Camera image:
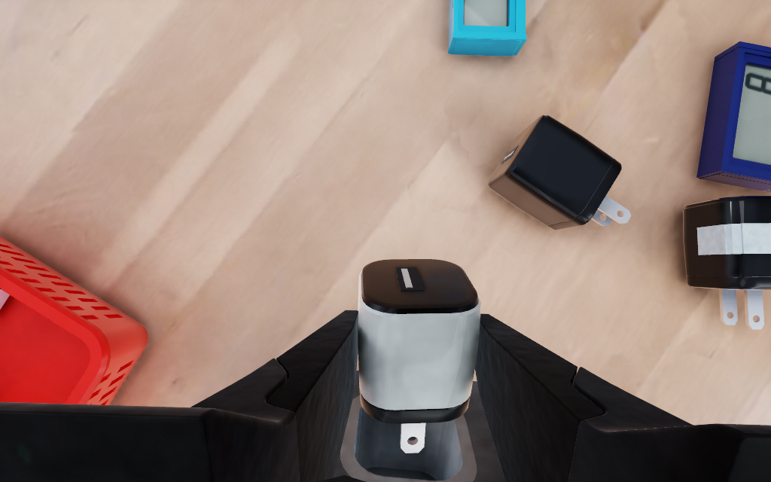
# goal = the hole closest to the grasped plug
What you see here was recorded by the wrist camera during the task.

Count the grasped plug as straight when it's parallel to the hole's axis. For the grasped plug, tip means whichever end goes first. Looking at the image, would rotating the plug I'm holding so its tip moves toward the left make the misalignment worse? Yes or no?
No

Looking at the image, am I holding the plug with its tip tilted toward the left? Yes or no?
No

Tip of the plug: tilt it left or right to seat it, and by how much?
Left by 3.3°

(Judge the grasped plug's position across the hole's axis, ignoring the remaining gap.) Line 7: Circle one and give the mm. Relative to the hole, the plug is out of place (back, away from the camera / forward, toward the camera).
Forward, toward the camera, 7.4 mm

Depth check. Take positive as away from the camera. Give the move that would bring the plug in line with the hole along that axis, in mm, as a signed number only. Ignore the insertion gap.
+7.4

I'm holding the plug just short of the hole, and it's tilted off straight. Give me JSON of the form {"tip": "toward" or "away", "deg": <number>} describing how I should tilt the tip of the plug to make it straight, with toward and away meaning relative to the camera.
{"tip": "toward", "deg": 4.6}
